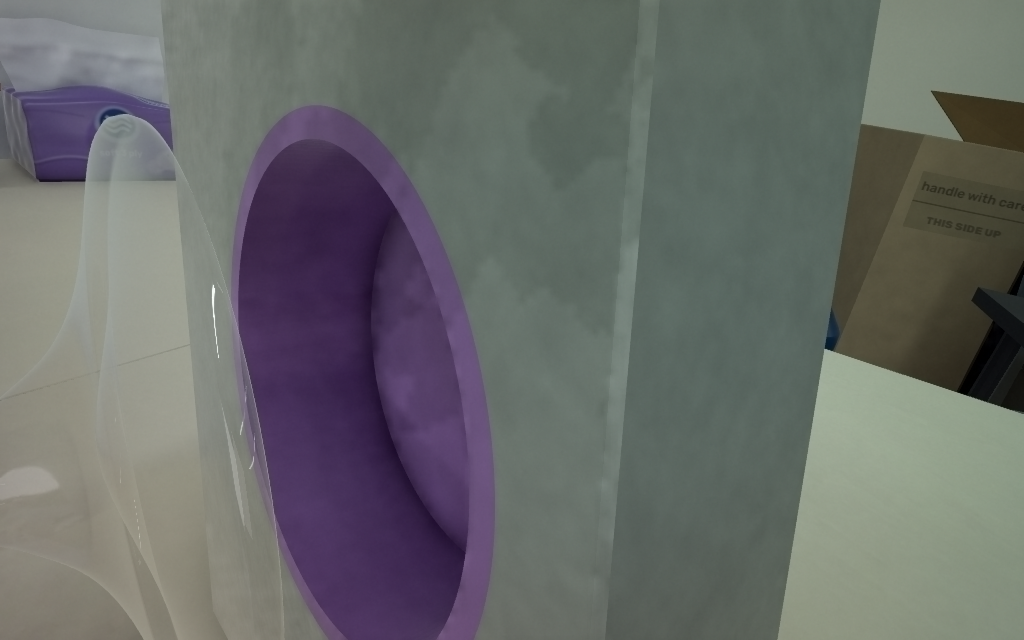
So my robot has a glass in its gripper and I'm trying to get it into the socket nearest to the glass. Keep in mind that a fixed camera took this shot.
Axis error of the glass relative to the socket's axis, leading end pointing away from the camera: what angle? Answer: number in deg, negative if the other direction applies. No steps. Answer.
0

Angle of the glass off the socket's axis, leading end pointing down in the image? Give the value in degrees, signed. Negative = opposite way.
-1

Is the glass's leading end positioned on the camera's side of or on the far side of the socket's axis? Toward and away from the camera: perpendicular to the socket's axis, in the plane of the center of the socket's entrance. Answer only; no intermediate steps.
Camera's side

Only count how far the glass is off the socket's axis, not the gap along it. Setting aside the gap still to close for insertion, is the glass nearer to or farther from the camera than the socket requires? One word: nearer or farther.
nearer
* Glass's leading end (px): [169, 438]
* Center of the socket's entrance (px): [319, 400]
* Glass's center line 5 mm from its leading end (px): [117, 450]
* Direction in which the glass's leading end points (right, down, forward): [0.76, -0.13, 0.64]
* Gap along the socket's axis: 20.7 mm
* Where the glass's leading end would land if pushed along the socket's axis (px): [344, 400]
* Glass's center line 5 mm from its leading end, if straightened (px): [117, 450]
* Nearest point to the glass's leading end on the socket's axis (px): [156, 435]
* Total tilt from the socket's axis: 1°
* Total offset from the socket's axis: 8.4 mm
